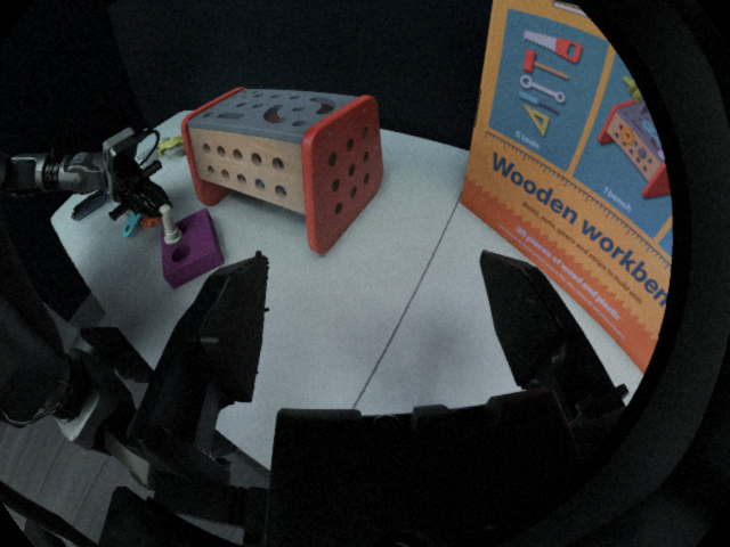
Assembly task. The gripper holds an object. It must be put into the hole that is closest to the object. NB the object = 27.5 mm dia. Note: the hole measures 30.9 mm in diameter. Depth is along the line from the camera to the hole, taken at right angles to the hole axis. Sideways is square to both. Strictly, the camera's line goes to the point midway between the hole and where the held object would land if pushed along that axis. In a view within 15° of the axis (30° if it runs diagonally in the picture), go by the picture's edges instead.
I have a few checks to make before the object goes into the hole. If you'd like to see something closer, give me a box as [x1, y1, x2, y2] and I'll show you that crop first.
[100, 190, 220, 310]
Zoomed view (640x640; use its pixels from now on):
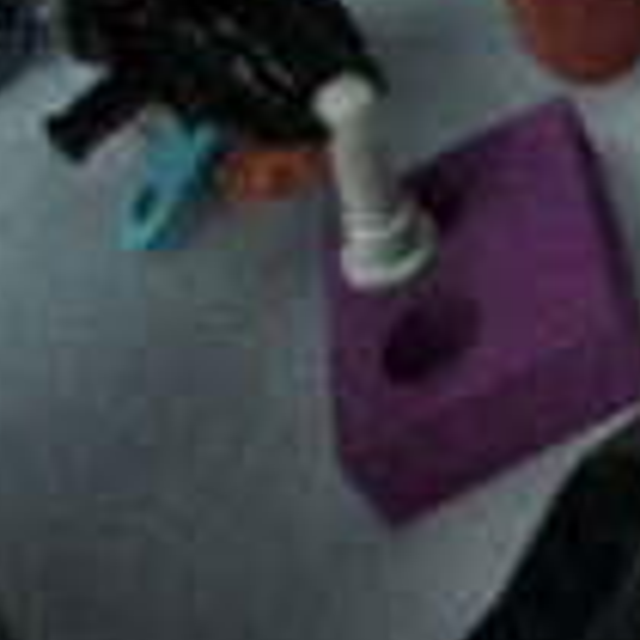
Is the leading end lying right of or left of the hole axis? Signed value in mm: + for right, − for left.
-11.4
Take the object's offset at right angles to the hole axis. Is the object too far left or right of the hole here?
left
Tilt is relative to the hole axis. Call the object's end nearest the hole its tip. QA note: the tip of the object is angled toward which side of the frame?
Left
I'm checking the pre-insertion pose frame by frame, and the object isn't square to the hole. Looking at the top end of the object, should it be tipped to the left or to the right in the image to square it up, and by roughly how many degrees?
To the left, about 12°
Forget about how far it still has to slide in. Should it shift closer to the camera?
No
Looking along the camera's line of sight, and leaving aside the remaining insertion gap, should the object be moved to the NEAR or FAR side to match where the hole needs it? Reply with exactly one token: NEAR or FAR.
FAR
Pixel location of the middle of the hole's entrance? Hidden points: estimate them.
[416, 219]
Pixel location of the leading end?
[392, 257]
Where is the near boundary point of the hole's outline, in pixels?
[433, 245]
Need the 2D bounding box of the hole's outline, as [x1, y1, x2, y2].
[370, 179, 464, 261]
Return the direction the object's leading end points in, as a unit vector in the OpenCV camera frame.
[-0.24, 0.60, 0.76]
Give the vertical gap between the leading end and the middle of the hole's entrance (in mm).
3.0
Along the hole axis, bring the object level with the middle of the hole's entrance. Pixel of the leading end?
[397, 265]
